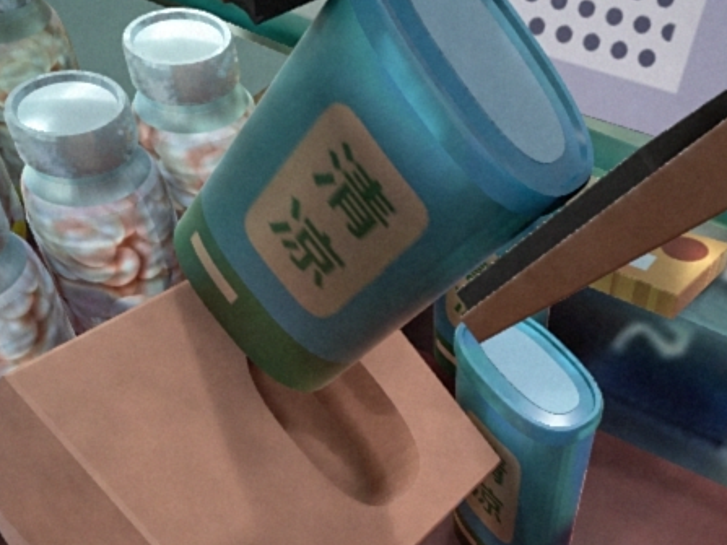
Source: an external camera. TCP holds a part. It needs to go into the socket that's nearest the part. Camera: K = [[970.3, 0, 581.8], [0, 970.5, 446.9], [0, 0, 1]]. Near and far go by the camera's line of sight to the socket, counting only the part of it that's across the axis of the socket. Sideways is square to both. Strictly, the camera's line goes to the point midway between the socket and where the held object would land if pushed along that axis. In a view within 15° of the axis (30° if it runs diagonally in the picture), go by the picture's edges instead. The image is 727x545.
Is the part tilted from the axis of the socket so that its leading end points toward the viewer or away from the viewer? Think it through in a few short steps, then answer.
If it were straight, the part would be seen about 37° from end-on
It's seen about 32° from end-on
Its rear end leans 37 - 32 = 5° toward the viewer, so its leading end points away from the viewer
So: Away

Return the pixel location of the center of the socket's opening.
[337, 410]

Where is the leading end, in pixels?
[263, 298]

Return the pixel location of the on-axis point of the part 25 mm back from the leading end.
[318, 239]

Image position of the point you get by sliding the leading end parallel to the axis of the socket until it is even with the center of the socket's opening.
[247, 316]

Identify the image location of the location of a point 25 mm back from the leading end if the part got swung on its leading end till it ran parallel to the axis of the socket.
[326, 232]
